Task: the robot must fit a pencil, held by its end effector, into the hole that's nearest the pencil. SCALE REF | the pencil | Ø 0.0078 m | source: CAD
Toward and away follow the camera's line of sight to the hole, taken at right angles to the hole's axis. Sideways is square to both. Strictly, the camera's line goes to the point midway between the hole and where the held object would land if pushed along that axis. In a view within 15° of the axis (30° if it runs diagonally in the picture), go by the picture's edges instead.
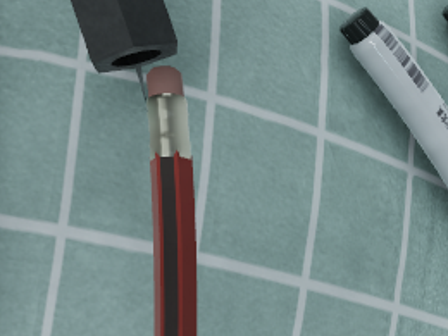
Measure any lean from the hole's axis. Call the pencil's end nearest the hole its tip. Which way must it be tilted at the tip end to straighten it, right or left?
left
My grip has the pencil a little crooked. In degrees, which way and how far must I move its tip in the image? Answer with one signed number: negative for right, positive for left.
11.2°
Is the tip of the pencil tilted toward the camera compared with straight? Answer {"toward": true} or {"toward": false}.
{"toward": false}
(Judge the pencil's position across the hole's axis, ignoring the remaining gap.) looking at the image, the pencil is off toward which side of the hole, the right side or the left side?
the right side
